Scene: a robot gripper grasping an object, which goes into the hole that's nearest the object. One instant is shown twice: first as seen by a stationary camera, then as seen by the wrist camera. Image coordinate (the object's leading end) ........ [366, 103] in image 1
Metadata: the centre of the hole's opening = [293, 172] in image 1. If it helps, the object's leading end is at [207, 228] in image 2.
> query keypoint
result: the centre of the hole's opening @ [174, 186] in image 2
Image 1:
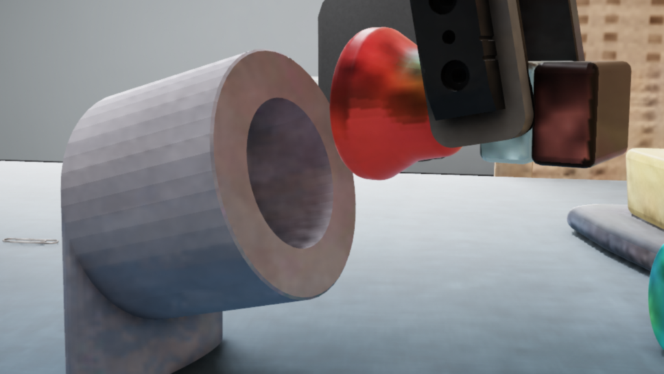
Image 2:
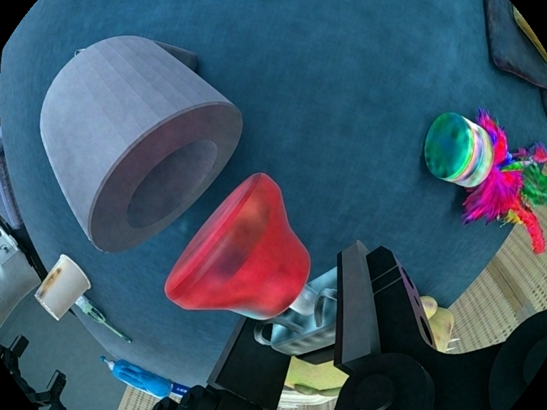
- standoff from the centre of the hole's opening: 20.7 mm
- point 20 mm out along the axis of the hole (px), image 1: [358, 157]
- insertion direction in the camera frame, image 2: [-0.72, -0.70, 0.00]

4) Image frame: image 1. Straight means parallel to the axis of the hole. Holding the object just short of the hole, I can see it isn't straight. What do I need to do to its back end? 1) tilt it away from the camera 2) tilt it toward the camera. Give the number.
1
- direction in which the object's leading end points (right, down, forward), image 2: [-0.72, -0.65, -0.26]

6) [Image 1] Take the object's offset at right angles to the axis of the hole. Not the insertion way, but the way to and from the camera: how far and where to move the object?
10.7 mm closer to the camera
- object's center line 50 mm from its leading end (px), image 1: [552, 109]
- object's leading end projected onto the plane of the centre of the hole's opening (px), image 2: [157, 173]
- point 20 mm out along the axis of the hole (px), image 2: [213, 228]

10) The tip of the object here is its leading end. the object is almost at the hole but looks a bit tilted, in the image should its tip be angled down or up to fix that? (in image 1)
its tip should be angled down.

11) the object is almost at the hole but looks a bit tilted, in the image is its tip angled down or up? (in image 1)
its tip is angled up.
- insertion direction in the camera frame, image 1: [-0.85, 0.18, 0.50]
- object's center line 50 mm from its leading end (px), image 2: [330, 316]
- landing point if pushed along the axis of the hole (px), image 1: [301, 121]
